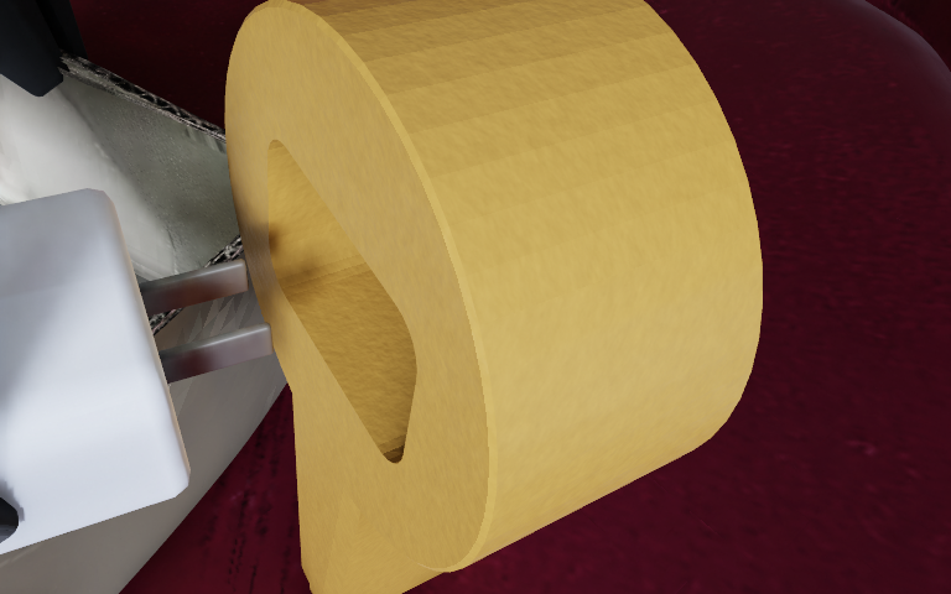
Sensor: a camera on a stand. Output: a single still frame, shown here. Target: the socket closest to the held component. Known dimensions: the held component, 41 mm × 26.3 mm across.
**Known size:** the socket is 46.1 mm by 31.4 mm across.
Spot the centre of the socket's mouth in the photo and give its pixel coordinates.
(332, 300)
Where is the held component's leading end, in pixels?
(259, 304)
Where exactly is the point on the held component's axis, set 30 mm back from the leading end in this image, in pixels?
(33, 364)
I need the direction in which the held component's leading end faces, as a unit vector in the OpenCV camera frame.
[0.90, -0.26, 0.34]
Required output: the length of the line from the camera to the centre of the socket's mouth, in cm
13.3 cm
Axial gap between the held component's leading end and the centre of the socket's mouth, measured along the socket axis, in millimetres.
9.6 mm
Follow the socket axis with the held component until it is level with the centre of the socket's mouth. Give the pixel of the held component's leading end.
(321, 285)
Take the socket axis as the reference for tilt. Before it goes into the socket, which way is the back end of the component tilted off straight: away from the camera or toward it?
The back end is tilted 7° away from the camera.
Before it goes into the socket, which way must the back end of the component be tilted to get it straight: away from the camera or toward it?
The back end must be tilted 7° toward the camera.
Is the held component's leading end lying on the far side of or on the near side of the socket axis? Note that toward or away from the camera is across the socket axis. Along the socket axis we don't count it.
far side
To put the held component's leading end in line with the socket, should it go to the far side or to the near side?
near side
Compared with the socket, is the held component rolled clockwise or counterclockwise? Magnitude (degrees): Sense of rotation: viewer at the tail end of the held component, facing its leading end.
0 degrees
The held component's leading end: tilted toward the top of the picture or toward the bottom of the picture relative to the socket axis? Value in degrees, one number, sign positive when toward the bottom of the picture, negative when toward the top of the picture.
3
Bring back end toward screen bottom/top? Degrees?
Toward screen bottom, 3°
